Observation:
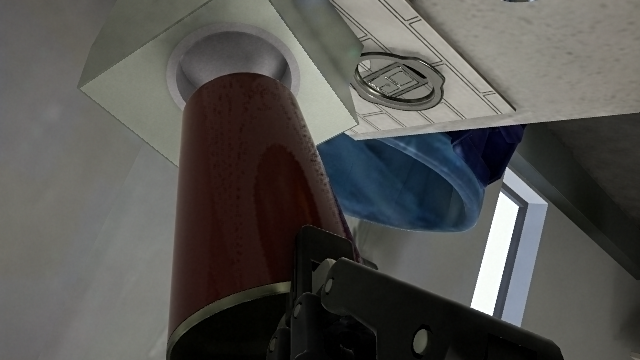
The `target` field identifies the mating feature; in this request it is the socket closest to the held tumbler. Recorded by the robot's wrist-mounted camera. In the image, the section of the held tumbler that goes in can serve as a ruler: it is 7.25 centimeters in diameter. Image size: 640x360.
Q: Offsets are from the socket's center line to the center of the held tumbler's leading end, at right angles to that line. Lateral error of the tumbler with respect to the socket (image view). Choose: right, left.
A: Right
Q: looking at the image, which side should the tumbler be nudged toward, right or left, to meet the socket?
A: left
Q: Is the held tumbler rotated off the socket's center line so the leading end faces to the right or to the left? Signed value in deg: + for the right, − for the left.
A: -5
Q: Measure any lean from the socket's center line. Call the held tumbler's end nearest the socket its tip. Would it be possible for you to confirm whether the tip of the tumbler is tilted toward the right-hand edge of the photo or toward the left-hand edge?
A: It is tilted toward the left-hand edge.
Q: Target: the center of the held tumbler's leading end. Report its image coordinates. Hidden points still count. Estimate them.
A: (242, 119)
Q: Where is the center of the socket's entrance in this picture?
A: (235, 82)
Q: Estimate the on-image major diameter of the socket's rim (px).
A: 116 px
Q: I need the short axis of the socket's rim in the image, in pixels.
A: 94 px
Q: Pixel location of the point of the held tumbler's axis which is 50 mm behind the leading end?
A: (252, 180)
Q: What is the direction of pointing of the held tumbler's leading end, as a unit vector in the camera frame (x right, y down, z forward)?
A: [-0.21, -0.73, 0.65]
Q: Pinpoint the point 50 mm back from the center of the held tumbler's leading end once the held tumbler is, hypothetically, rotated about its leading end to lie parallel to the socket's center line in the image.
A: (243, 181)
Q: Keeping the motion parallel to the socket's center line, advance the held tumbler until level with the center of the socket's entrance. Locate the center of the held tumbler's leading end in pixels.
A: (241, 82)
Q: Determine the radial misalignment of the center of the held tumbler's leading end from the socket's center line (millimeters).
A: 4.0 mm
